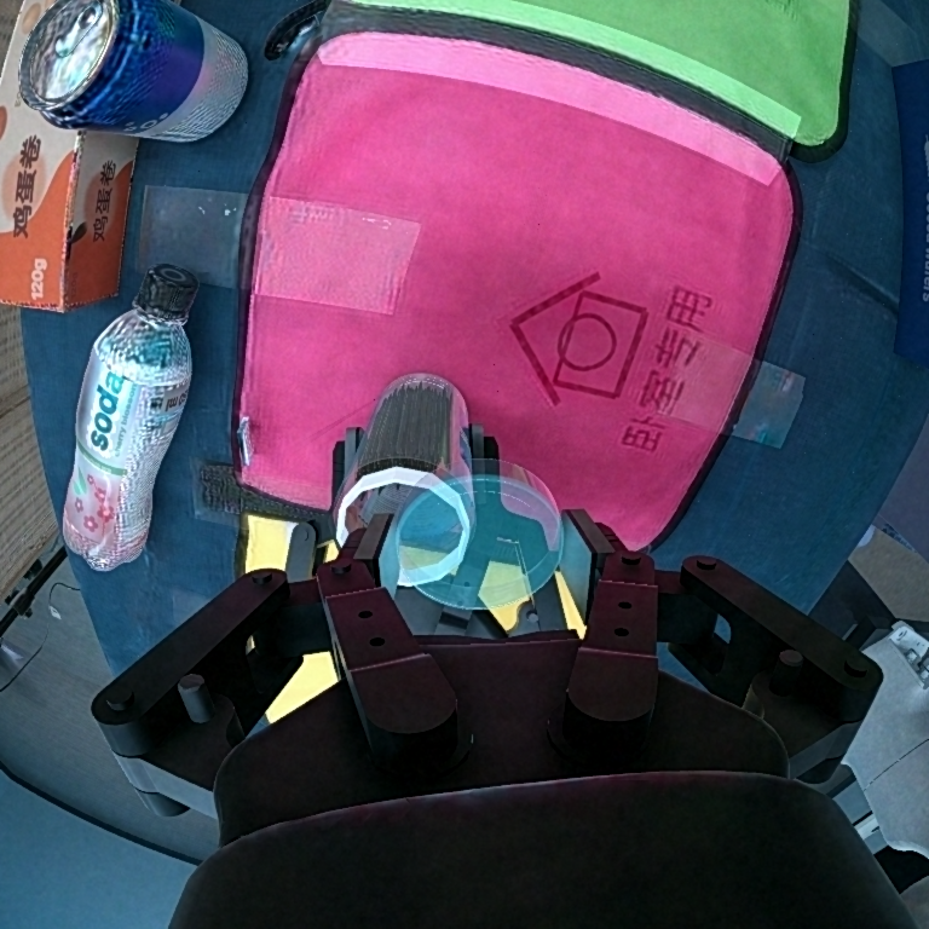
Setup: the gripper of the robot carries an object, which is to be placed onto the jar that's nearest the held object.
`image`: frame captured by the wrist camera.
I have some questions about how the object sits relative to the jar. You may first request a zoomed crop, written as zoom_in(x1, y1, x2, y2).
zoom_in(290, 230, 790, 730)
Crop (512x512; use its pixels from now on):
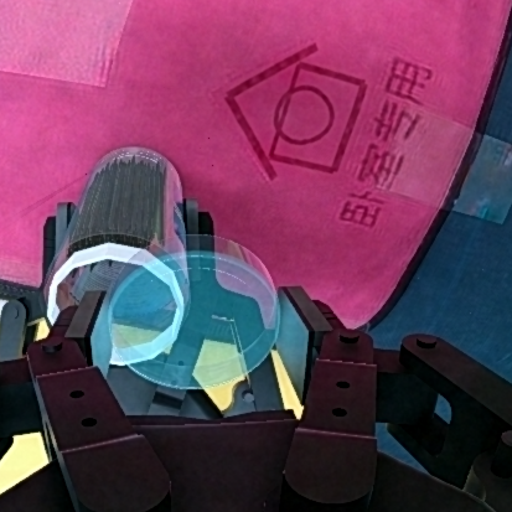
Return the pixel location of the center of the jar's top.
[114, 315]
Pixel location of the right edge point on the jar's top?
[182, 319]
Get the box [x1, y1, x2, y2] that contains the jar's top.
[47, 255, 182, 365]
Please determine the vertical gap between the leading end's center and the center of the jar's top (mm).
6 mm
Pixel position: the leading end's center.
[193, 306]
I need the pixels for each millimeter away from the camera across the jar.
2.3
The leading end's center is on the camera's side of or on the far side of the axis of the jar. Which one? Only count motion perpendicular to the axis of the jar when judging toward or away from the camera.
camera's side
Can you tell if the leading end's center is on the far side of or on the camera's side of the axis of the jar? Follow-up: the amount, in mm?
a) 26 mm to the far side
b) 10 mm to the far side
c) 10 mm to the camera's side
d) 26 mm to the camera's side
c
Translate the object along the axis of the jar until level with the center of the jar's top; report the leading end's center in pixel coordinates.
[192, 296]
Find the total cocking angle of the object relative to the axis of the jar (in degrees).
0°
